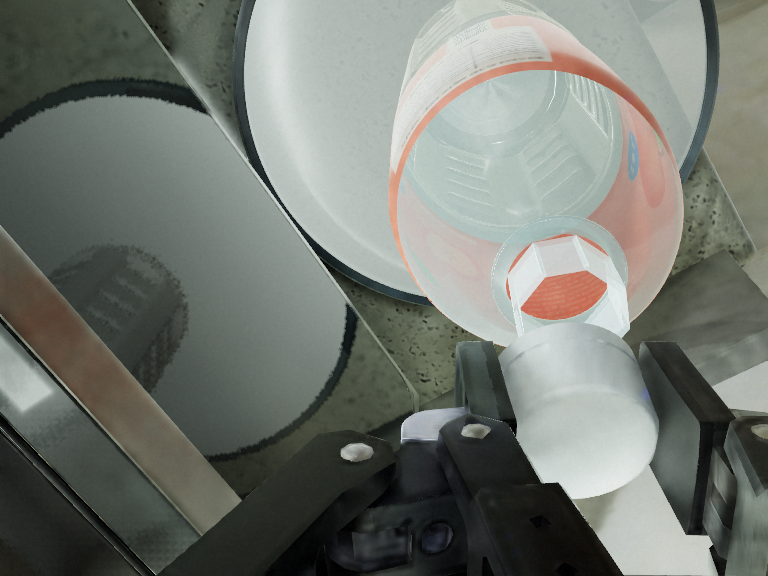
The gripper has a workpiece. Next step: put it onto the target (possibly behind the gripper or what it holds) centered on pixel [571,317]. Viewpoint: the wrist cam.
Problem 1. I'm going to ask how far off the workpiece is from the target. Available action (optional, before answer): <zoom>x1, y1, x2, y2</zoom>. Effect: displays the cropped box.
<zoom>420, 240, 730, 550</zoom>
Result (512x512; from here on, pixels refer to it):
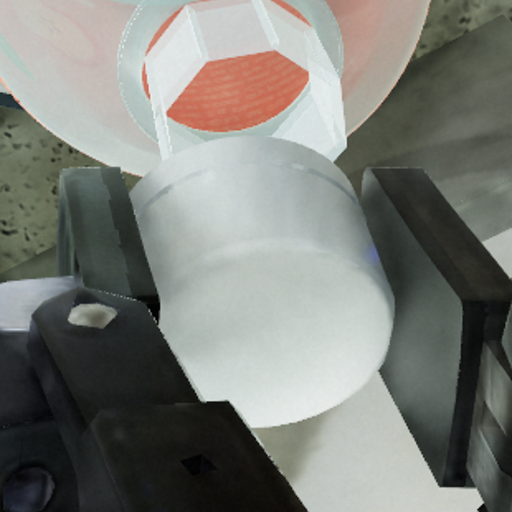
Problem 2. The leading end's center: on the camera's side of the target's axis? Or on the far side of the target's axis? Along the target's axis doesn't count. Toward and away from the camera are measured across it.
far side
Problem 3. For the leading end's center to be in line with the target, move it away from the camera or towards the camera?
towards
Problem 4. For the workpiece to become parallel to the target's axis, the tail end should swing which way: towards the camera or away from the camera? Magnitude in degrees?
towards, 10°
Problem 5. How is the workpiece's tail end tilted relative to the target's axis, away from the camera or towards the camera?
away
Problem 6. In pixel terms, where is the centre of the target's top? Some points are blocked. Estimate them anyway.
(250,128)
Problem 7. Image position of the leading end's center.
(235,231)
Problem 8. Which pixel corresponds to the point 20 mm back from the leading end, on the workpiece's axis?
(266,344)
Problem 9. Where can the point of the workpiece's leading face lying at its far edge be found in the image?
(261,315)
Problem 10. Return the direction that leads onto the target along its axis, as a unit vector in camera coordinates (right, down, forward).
[0.06, -0.42, 0.91]
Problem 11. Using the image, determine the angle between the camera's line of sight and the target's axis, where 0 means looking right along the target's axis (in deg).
28°
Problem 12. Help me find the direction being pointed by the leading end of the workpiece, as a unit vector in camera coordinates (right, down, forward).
[0.01, -0.56, 0.83]
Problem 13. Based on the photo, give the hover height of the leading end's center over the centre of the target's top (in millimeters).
10 mm
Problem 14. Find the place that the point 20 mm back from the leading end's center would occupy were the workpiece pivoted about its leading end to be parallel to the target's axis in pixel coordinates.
(259,322)
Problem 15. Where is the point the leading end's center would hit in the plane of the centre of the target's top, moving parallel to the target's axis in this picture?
(225,191)
